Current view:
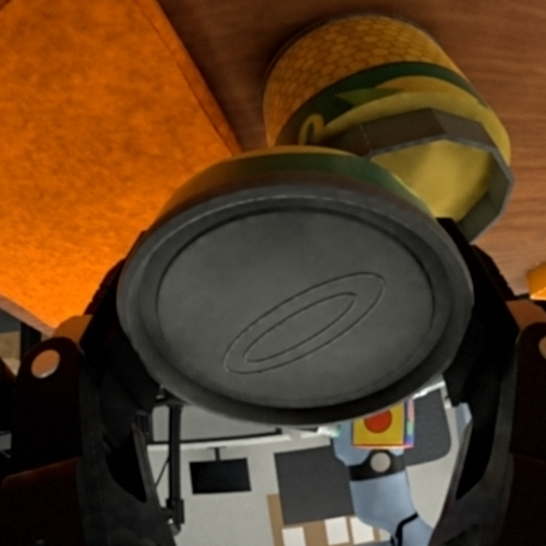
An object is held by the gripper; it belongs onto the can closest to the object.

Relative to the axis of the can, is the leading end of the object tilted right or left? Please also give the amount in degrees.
right, 1 deg
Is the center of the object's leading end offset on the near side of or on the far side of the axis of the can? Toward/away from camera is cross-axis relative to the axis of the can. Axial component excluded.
near side
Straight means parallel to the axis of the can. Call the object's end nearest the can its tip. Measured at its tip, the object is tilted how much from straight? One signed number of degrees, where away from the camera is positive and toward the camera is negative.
+23°
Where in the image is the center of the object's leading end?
(295, 295)
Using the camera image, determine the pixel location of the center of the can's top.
(411, 222)
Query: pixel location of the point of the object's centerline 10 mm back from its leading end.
(295, 333)
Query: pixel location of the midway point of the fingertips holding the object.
(296, 246)
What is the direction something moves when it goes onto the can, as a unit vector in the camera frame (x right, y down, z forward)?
[-0.14, -0.89, 0.44]
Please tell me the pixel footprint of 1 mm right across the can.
4.0
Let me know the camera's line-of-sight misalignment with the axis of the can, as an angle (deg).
59 deg
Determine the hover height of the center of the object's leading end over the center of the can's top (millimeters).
15.7 mm
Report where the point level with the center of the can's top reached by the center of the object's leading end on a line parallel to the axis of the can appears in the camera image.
(285, 232)
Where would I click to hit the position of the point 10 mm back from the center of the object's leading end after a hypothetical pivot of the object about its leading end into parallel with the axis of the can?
(302, 342)
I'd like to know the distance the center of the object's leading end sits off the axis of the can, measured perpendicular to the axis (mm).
30.6 mm
